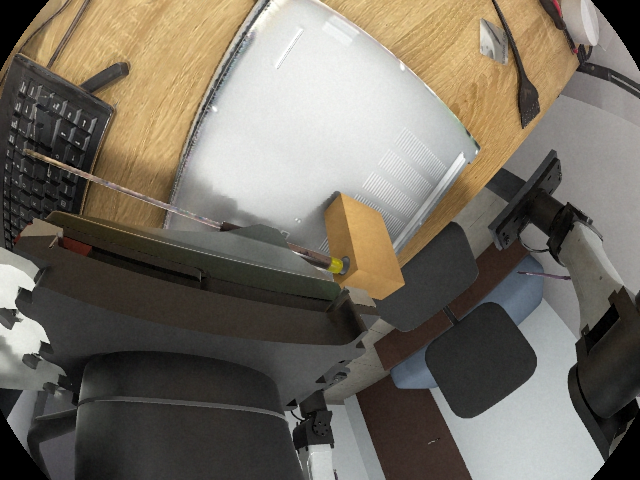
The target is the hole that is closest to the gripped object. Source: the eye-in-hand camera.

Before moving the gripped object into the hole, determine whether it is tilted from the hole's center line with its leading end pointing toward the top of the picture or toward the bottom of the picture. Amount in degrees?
1° down

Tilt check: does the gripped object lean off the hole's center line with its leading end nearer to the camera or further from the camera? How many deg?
1° further

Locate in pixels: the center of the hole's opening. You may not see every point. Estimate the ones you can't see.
(343, 265)

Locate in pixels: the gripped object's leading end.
(339, 267)

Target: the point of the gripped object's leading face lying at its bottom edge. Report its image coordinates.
(337, 273)

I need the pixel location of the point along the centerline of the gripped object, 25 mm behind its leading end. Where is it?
(310, 257)

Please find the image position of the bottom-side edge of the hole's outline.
(341, 273)

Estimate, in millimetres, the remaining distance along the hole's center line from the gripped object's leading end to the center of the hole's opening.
1 mm

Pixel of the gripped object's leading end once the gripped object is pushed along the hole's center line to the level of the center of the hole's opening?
(340, 267)

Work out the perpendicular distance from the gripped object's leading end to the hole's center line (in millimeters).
4
